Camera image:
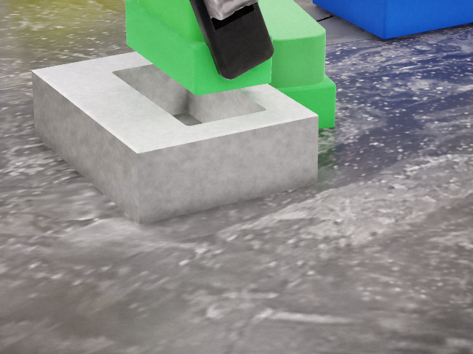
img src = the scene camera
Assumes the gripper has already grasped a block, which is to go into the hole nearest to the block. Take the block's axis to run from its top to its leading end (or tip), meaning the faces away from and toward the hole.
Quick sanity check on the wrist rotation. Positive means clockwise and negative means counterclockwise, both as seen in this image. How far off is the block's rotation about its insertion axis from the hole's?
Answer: 1.6°

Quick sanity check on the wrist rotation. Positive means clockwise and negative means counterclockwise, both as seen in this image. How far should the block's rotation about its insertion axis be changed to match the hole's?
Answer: -1.6°

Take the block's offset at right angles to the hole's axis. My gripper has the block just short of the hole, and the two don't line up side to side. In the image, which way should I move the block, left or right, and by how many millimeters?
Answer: Left, 3.9 mm

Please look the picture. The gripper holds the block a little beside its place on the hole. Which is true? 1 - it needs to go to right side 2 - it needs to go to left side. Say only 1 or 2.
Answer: 2

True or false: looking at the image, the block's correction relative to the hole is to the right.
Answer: False

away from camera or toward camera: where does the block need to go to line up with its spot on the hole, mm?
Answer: toward camera, 10.0 mm
